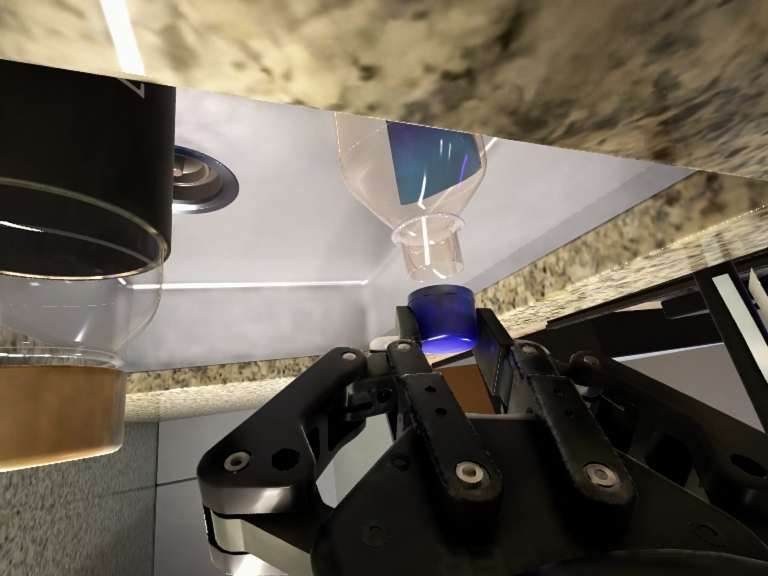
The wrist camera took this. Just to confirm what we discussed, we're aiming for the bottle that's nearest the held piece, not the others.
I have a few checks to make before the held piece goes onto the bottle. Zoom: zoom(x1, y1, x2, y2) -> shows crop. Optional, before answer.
zoom(370, 250, 490, 370)
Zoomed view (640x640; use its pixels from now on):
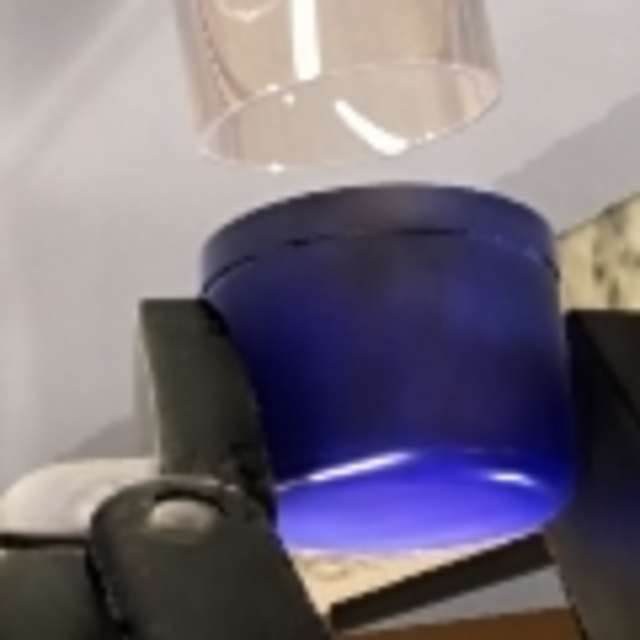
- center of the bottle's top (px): (348, 118)
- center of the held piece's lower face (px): (374, 253)
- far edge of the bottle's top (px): (357, 163)
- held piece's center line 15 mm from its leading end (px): (386, 420)
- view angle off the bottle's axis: 71.8°
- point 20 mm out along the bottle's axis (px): (395, 357)
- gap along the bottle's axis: 8.2 mm
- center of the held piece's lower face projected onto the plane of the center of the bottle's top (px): (356, 164)
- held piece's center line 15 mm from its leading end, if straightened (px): (407, 423)
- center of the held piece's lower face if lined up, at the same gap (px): (367, 213)
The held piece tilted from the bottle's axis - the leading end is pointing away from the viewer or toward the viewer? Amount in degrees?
7.4° away
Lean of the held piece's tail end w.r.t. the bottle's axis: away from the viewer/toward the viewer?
toward
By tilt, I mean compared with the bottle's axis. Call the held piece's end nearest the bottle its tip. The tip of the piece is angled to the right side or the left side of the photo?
It is angled to the right side.
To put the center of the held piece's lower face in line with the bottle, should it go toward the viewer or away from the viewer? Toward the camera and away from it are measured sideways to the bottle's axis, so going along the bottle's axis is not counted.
toward
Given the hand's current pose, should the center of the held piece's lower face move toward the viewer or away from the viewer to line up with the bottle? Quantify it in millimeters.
12.9 mm toward
